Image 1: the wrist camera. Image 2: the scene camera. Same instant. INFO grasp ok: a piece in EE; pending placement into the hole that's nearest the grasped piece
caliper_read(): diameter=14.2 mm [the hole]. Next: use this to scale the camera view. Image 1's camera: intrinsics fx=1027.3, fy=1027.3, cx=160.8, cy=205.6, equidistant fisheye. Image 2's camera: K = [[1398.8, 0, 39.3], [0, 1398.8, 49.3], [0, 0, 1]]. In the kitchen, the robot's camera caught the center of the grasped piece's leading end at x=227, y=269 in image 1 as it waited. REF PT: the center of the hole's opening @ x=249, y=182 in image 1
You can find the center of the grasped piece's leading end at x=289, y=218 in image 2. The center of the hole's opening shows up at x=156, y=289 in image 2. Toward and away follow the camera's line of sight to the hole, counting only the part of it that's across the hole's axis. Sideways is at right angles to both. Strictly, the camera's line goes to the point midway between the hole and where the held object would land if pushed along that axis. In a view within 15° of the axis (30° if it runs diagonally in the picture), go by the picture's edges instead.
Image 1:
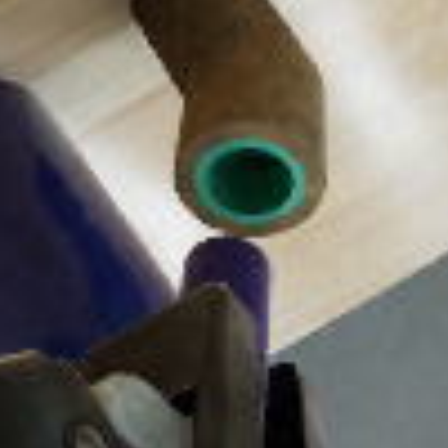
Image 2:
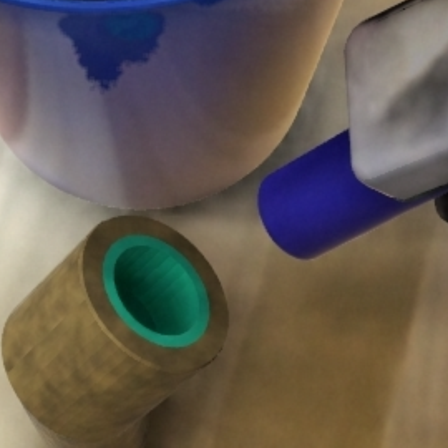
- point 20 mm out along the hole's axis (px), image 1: x=242, y=272
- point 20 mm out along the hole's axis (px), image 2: x=237, y=217
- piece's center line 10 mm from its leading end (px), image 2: x=346, y=187
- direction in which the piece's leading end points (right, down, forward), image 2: [-0.60, 0.47, 0.65]
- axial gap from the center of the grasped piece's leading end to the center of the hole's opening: 24.2 mm
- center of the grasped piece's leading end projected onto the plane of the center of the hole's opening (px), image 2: x=188, y=305
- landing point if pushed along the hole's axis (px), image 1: x=237, y=158
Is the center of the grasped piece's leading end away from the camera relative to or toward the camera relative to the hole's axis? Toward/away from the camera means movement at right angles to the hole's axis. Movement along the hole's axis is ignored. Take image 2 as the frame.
away
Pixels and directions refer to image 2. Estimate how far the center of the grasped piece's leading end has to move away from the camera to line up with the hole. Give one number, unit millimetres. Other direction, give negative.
-2.8
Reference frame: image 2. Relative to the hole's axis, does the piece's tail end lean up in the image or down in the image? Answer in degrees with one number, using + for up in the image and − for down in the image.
-9.6
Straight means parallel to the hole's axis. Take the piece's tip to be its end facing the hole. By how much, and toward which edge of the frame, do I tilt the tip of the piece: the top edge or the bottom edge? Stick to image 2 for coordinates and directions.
9.6° toward the bottom edge
